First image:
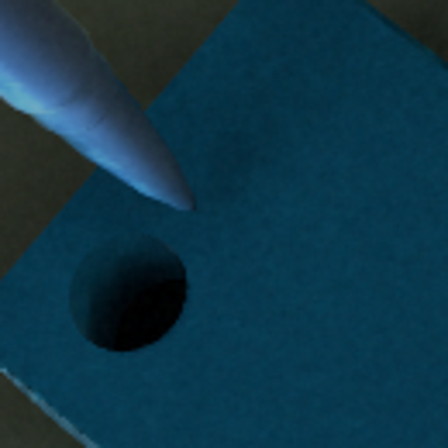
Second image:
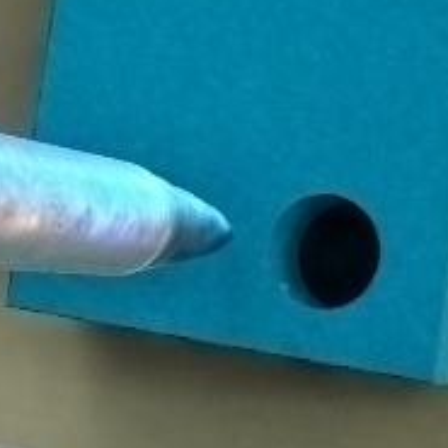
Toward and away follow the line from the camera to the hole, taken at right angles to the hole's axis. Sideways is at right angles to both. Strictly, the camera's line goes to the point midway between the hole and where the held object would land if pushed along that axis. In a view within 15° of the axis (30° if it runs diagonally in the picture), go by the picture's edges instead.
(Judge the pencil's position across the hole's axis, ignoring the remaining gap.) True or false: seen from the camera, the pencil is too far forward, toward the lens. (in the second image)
False
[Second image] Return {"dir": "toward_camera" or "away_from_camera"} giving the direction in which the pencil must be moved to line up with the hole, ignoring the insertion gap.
{"dir": "toward_camera"}
